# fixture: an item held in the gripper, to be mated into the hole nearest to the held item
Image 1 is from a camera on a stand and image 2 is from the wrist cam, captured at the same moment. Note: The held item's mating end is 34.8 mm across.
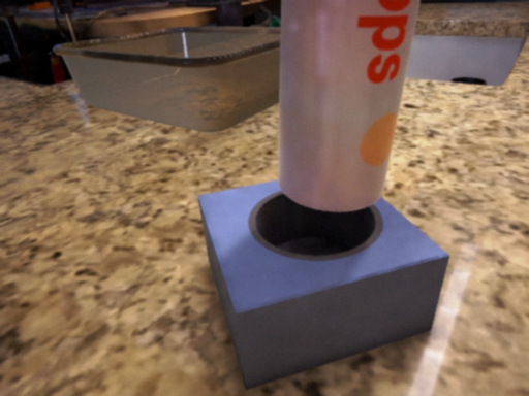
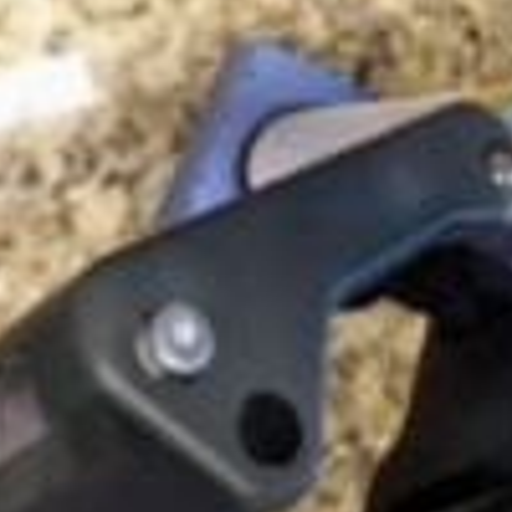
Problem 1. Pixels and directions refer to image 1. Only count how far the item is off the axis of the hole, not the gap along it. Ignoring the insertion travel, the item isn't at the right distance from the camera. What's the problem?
It's too far from the camera.
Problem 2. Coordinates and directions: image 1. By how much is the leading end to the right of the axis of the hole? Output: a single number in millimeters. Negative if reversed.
4.8
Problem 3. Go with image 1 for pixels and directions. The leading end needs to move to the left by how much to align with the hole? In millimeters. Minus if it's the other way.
4.8
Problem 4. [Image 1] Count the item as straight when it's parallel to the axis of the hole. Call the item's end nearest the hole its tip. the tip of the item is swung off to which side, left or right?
left
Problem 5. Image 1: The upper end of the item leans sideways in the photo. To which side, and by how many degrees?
Right, 4.0°
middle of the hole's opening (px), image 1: (314, 217)
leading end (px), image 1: (329, 185)
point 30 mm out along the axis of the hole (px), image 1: (315, 135)
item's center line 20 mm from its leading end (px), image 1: (336, 128)
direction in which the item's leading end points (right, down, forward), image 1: [-0.01, 0.85, 0.53]
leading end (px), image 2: (304, 170)
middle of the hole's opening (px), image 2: (305, 175)
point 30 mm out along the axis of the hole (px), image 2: (343, 181)
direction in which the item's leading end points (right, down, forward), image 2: [-0.43, 0.08, 0.90]
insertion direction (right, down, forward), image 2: [-0.46, 0.02, 0.89]
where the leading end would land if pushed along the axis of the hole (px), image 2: (290, 168)
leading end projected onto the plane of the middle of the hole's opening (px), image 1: (328, 215)
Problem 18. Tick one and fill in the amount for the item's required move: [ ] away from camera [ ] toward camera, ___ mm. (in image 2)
Away from camera, 4.9 mm
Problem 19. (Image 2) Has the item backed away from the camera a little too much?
No
